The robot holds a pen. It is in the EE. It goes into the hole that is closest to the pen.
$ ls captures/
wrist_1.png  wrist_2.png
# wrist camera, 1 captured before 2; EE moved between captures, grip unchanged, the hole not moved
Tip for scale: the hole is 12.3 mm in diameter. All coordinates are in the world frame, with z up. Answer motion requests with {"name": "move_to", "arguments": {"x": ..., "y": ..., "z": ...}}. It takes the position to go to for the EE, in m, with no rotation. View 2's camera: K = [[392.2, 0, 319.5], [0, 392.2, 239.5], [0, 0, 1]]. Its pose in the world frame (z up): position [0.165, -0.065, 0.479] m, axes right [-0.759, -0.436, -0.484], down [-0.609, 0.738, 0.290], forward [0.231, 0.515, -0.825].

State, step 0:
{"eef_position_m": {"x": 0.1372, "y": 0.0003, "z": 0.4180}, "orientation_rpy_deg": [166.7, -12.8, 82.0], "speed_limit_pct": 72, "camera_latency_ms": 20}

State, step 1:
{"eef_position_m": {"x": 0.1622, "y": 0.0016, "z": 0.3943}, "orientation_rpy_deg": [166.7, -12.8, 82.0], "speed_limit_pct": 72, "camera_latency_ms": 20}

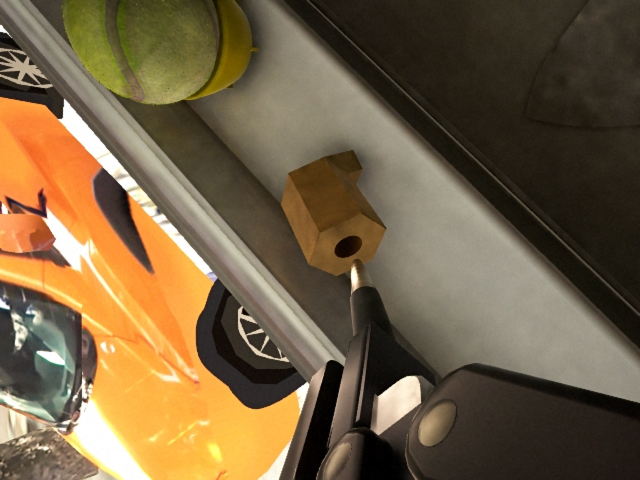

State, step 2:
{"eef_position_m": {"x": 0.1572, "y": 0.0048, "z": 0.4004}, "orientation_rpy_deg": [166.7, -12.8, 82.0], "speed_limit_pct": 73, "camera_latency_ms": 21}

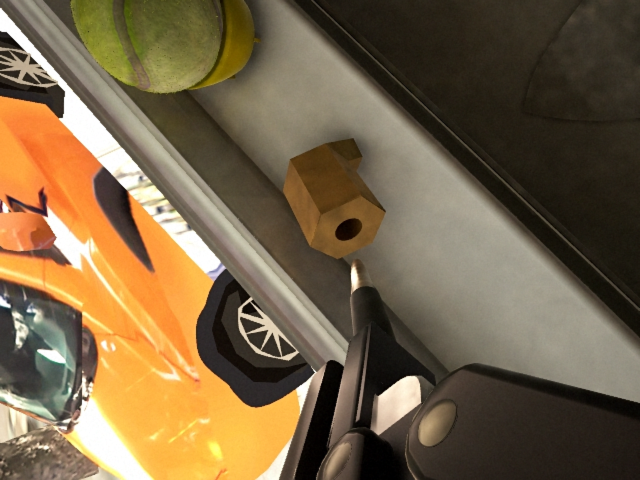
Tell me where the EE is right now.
{"x": 0.1572, "y": 0.0048, "z": 0.4004}
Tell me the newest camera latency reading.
21 ms
